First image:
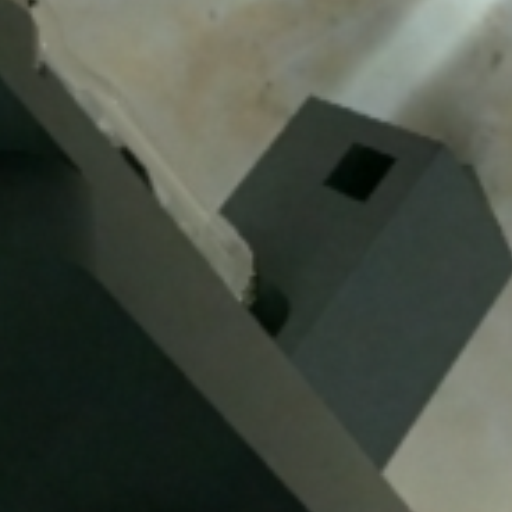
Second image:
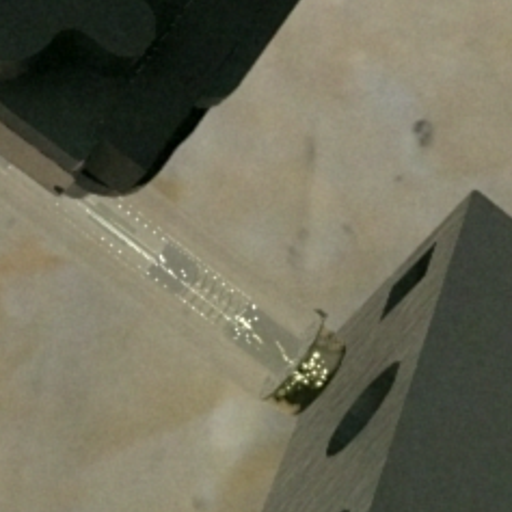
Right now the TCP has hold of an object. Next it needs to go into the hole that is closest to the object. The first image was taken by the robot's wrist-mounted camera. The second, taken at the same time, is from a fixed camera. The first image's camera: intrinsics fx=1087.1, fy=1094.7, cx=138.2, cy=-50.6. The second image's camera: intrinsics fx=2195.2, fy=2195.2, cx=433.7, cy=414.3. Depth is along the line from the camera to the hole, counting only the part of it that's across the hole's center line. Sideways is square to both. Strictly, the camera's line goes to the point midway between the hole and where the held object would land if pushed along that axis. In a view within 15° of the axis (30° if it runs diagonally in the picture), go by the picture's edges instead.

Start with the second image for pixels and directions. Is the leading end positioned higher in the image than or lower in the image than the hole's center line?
lower
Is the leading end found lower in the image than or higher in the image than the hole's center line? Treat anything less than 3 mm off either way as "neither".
neither
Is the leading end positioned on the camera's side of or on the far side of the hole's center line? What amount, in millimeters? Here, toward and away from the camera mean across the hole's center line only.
1.5 mm to the far side
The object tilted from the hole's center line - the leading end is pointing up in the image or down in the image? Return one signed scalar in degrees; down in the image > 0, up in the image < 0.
0
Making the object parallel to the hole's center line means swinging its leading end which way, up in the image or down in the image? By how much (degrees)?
0°
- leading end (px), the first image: [233, 291]
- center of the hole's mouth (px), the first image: [250, 316]
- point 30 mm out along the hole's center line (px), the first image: [172, 221]
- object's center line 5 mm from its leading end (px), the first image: [220, 276]
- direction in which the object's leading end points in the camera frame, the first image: [0.50, 0.70, 0.51]
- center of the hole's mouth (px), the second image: [363, 408]
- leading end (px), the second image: [323, 384]
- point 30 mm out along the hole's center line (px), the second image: [187, 274]
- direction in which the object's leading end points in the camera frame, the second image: [0.77, 0.59, 0.25]
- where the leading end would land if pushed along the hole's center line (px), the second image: [358, 411]
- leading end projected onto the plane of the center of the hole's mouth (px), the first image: [248, 309]
